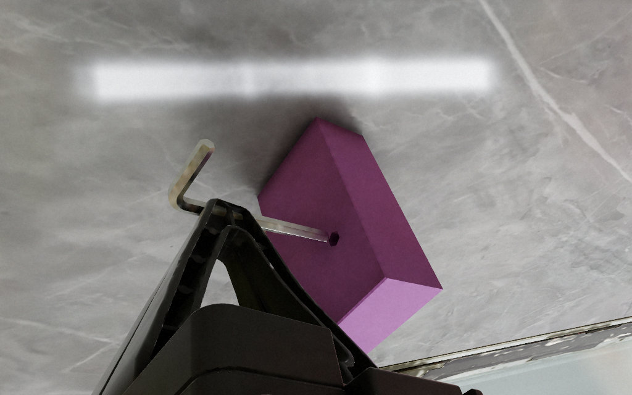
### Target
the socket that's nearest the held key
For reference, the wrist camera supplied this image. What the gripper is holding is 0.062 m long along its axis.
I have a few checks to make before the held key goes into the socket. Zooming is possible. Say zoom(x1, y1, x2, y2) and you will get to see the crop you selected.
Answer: zoom(250, 190, 370, 310)
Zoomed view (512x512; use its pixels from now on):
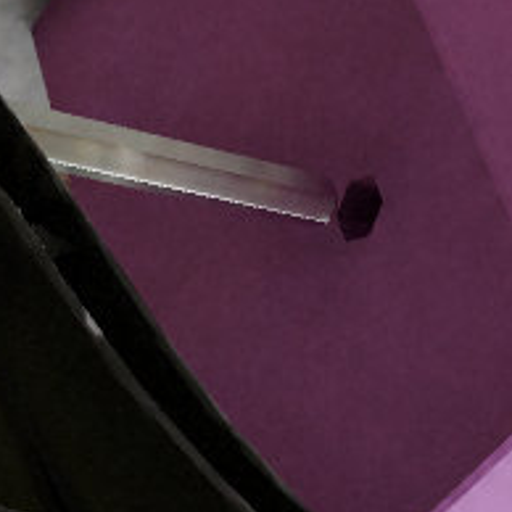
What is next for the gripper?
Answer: Tilt the held key's rear end 5° away from the viewer, pivoting on its leading end. Then slide it straight in.
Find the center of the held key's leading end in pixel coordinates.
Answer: [324, 203]
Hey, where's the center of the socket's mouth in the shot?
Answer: [359, 208]
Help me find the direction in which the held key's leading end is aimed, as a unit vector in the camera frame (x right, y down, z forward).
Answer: [0.74, 0.23, 0.63]
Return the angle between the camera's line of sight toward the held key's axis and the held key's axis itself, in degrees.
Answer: 49°
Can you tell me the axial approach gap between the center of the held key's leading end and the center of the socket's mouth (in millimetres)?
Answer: 3.5 mm
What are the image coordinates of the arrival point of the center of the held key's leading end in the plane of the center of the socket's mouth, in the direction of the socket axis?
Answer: [357, 210]
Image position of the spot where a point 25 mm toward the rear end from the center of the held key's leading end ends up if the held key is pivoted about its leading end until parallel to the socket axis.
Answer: [71, 141]
